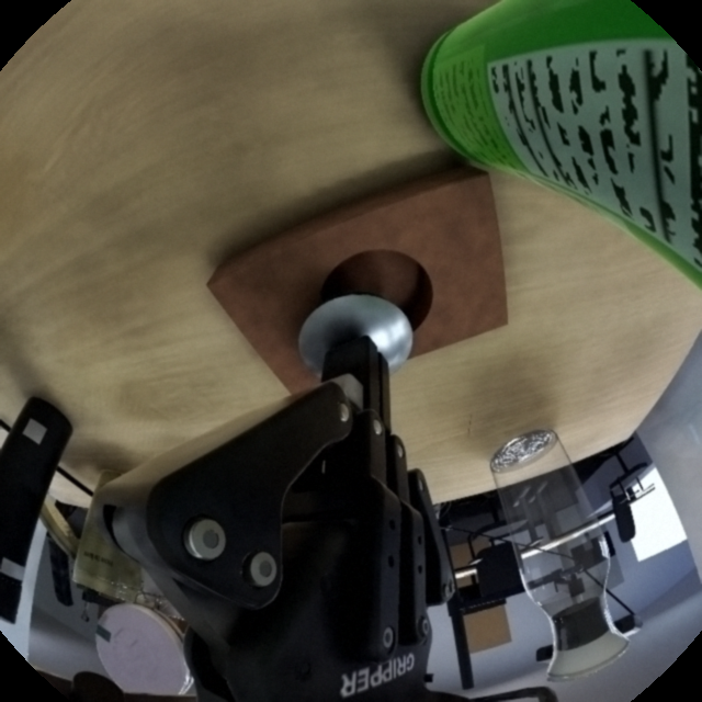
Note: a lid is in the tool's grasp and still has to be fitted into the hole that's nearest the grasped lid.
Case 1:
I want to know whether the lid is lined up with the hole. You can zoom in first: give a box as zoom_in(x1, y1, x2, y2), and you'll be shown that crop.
zoom_in(230, 240, 490, 500)
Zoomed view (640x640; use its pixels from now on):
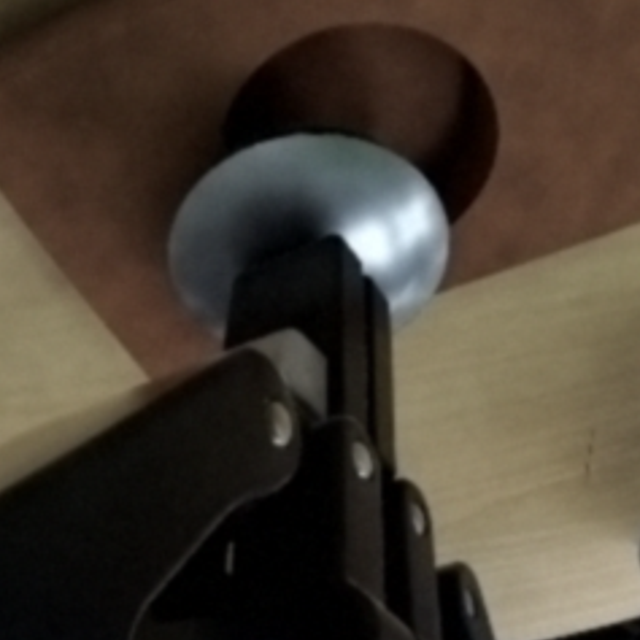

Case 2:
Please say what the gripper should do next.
Swing the lid's tail end 3° to the far side, pivoting on its leading end. Shift the lid 1.30 cm right and 1.13 cm to the near side. Then push it straight in.
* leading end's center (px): (306, 233)
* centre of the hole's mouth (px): (362, 153)
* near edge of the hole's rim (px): (340, 25)
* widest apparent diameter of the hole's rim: 281 px
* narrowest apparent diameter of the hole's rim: 234 px
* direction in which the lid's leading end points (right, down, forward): [-0.07, -0.62, 0.78]
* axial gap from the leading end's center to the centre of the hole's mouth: 0.60 cm
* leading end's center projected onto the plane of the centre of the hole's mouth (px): (304, 213)
